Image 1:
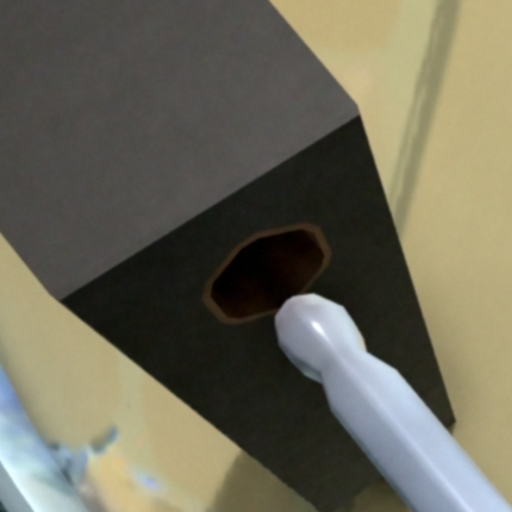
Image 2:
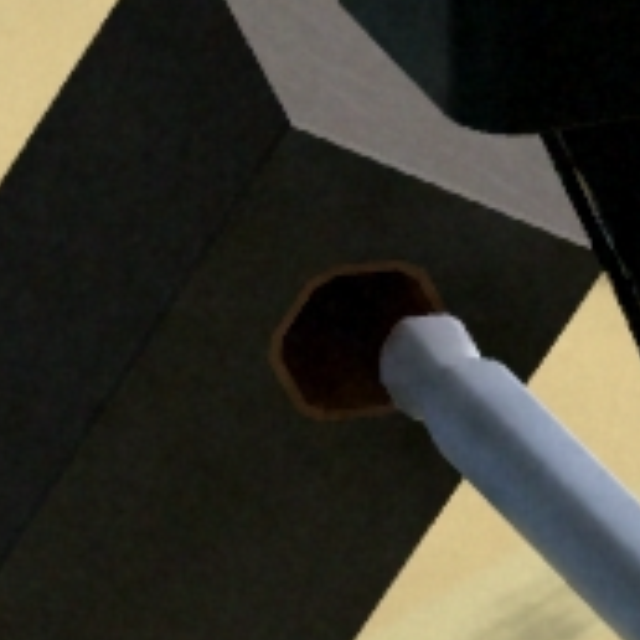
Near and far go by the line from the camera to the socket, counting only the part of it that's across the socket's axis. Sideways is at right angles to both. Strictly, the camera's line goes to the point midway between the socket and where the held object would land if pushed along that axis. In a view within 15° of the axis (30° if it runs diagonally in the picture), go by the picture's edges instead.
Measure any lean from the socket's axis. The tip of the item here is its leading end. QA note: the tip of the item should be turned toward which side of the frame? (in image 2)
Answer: Right
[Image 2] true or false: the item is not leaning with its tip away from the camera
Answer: false
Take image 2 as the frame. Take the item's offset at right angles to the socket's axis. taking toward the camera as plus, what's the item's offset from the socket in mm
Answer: +2.4 mm
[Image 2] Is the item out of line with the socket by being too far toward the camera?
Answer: Yes
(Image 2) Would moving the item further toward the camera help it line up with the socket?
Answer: No
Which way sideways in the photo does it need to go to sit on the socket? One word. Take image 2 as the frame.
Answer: left
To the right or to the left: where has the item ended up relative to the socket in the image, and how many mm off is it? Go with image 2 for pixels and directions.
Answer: To the right, 2.9 mm
